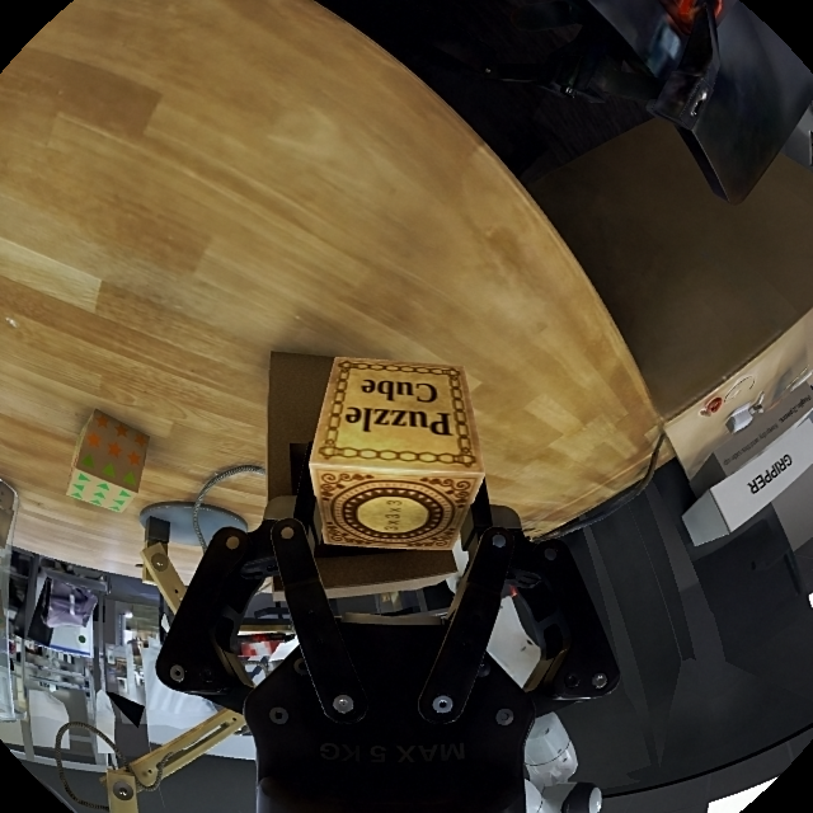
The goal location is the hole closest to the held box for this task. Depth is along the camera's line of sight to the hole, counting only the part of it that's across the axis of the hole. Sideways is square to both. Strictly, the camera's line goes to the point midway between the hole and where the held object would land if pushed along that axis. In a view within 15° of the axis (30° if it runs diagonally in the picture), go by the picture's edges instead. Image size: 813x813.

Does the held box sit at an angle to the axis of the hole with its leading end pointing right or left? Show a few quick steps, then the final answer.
Leading end at [390, 493]
50 mm back along its center line: [397, 421]
If it were straight, that would be at [430, 435]
The difference has a component of 35.3 px left
At about 2.58 px/mm, that's 35.3 / 2.58 = 13.7 mm
Its rear end leans asin(13.7 / 50) = 16° that way, so its leading end points right
Answer: right

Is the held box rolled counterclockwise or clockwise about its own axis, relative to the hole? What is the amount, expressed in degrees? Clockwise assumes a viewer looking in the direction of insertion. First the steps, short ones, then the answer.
Across its leading end, its midline runs from [331, 489] to [447, 496]
Matched to the hole, that would run from [331, 501] to [445, 484]
So it's rolled about 14° clockwise
Answer: clockwise, 14°

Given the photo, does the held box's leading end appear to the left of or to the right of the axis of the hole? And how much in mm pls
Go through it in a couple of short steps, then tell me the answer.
Leading end at [390, 493], hole at [351, 496]
Gap along the axis ≈ 11.2 mm
Pushed straight in, it lands at [383, 503]
Its miss has a component of 30.8 px right
Scale that way ≈ 1.96 px/mm
Offset = 30.8 / 1.96 = 15.7 mm
Answer: right, 15.7 mm

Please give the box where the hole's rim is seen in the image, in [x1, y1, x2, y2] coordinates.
[289, 443, 419, 558]

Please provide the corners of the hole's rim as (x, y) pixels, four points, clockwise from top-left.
[289, 443], [394, 446], [419, 549], [297, 558]

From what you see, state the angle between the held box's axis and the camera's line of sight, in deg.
34°

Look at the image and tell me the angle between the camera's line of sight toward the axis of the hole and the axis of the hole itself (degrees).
29°

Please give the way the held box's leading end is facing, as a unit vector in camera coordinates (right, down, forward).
[-0.09, 0.74, 0.67]

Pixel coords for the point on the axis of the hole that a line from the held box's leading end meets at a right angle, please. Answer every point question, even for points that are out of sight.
[356, 486]
